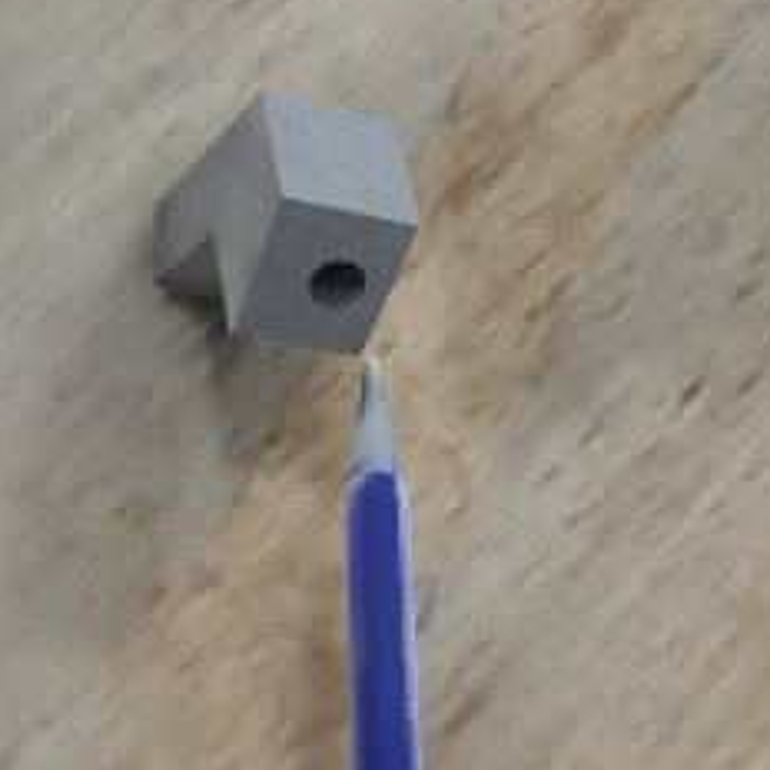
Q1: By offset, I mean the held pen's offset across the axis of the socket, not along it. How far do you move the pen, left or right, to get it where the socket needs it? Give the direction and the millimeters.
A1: 3 mm left
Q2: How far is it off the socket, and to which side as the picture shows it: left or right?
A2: 3 mm to the right
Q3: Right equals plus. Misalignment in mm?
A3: 3 mm
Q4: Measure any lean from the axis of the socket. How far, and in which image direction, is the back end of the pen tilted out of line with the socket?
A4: 8.6° to the left
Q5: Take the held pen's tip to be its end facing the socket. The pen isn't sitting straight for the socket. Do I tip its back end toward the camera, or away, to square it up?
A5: Toward
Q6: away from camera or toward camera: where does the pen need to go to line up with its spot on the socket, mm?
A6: away from camera, 5 mm
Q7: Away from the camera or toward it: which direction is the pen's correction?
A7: Away from the camera.
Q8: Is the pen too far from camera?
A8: No
